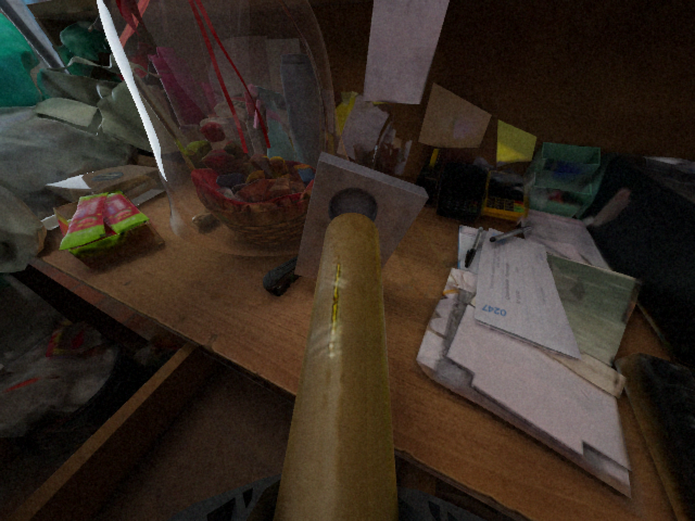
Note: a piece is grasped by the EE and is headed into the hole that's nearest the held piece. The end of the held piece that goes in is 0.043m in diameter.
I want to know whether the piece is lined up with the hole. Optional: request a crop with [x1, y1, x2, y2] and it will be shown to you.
[220, 121, 620, 521]
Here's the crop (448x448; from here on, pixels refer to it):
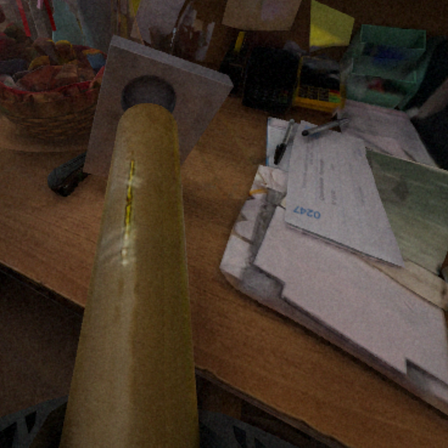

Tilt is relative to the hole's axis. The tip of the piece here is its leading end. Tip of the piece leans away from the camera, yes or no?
No

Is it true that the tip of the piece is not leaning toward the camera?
No

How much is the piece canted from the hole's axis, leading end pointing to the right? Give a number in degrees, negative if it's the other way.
+1.1

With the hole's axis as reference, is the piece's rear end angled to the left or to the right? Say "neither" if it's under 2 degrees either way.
neither

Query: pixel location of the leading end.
[147, 125]

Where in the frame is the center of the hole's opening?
[148, 101]

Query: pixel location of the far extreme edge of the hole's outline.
[147, 124]

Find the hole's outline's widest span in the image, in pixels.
55 px

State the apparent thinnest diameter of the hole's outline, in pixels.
49 px

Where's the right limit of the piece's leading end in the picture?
[175, 126]

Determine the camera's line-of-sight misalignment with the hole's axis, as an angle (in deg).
30.6 degrees

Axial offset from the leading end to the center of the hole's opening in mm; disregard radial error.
35.2 mm

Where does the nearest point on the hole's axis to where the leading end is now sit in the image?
[147, 126]

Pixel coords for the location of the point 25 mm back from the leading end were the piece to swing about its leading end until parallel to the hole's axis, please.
[147, 148]
